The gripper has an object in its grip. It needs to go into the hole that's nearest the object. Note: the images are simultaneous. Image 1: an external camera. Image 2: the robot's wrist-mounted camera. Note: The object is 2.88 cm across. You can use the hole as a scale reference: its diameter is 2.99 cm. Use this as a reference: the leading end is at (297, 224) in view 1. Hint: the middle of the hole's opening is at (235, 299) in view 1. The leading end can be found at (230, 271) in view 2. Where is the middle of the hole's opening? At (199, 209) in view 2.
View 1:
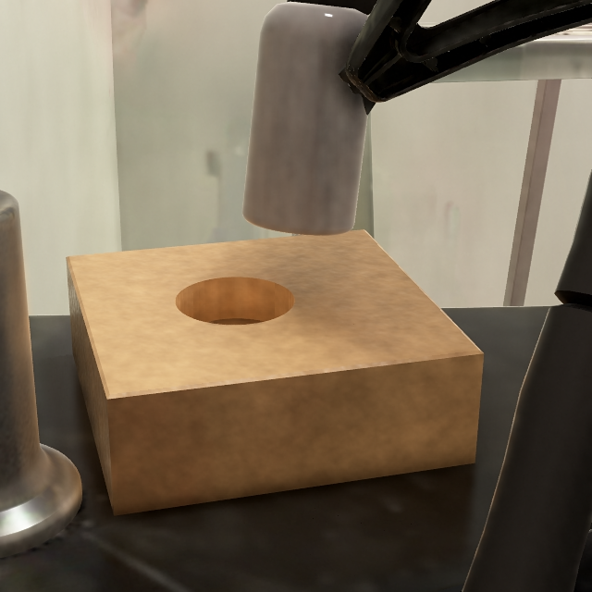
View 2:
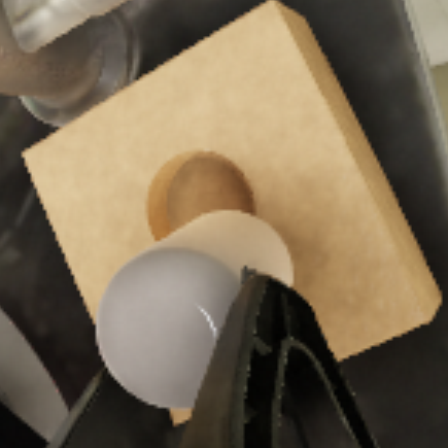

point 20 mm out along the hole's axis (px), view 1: (234, 224)
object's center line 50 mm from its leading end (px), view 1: (319, 24)
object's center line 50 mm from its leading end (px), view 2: (173, 333)
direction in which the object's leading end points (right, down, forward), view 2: [0.26, -0.09, 0.96]
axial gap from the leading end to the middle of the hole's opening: 15.9 mm
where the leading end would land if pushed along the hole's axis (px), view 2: (253, 263)
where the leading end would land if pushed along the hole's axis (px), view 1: (296, 282)

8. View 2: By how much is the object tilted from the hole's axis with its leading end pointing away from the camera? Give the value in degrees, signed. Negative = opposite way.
8.6

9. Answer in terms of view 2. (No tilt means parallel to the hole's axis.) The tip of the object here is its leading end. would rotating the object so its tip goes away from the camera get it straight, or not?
no

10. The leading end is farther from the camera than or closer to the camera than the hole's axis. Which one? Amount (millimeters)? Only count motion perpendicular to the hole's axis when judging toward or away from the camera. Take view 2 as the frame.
closer, 10.7 mm

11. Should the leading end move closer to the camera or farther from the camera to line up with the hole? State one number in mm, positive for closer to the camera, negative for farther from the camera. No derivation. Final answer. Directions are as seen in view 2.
-10.7

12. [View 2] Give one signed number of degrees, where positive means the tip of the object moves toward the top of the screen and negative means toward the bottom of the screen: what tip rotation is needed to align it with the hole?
-6.3

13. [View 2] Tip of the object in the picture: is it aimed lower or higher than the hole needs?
higher

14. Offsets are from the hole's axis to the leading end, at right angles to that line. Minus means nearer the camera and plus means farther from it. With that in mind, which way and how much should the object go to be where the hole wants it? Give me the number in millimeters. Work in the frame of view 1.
-11.6 mm

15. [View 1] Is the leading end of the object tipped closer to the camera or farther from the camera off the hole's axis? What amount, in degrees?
closer, 8.9°

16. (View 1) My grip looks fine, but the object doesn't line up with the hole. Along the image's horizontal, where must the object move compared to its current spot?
To the left of it.
